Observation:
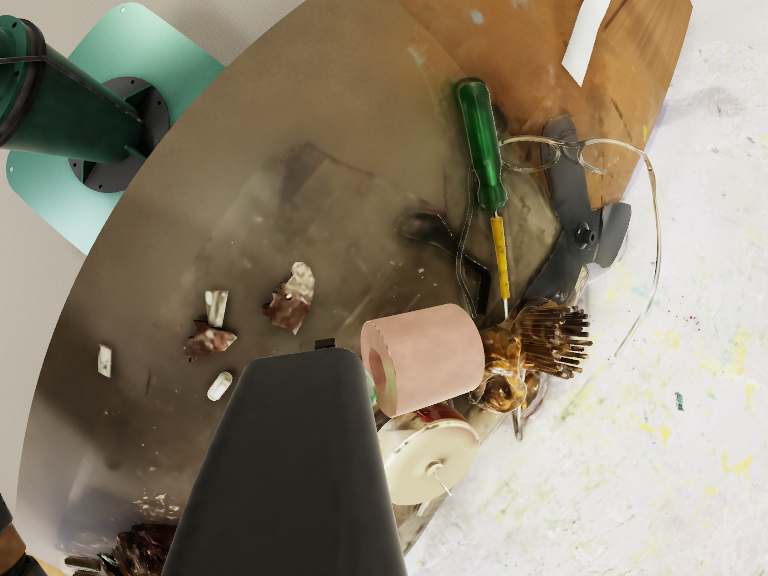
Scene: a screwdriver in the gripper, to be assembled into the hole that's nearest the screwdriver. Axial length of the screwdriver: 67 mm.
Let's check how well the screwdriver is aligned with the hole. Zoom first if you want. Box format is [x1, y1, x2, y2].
[310, 320, 430, 440]
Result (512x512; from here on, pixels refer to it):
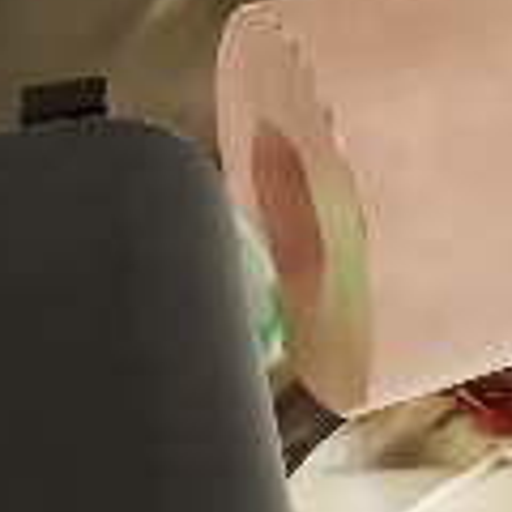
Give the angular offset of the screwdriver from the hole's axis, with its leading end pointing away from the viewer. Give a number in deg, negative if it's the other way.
-4
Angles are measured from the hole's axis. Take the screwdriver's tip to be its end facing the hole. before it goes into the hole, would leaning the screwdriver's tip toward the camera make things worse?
yes
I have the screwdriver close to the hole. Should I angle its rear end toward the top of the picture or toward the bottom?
Top
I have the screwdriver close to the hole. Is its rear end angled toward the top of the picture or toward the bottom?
Bottom
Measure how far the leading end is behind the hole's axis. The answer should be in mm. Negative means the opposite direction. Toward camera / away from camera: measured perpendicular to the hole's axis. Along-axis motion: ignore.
-3.1
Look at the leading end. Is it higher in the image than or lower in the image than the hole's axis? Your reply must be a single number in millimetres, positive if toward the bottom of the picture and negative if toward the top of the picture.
8.0
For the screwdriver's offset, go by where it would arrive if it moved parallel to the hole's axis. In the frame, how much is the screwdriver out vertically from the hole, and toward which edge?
8.0 mm, toward the bottom edge
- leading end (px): (264, 275)
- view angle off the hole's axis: 74 deg
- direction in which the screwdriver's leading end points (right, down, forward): [0.93, -0.23, 0.29]
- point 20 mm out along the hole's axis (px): (155, 245)
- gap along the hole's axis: 6.4 mm
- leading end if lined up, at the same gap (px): (245, 223)
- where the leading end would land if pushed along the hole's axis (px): (306, 264)
